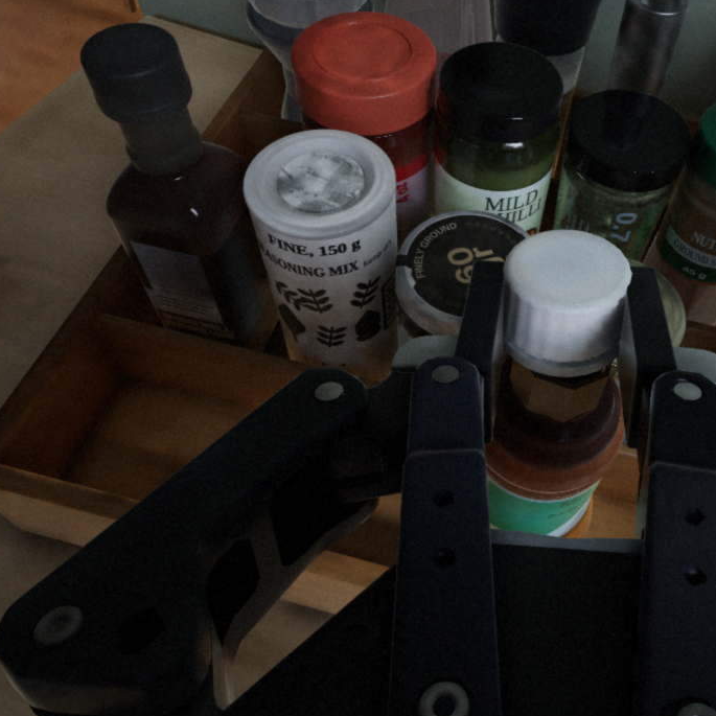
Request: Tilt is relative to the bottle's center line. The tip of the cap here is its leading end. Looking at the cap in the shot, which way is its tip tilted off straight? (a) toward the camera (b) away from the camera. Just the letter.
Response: a
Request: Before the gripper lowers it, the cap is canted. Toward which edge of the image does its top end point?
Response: Left
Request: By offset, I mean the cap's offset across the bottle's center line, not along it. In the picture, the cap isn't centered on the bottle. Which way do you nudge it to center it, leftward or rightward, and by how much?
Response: Rightward, 2 mm
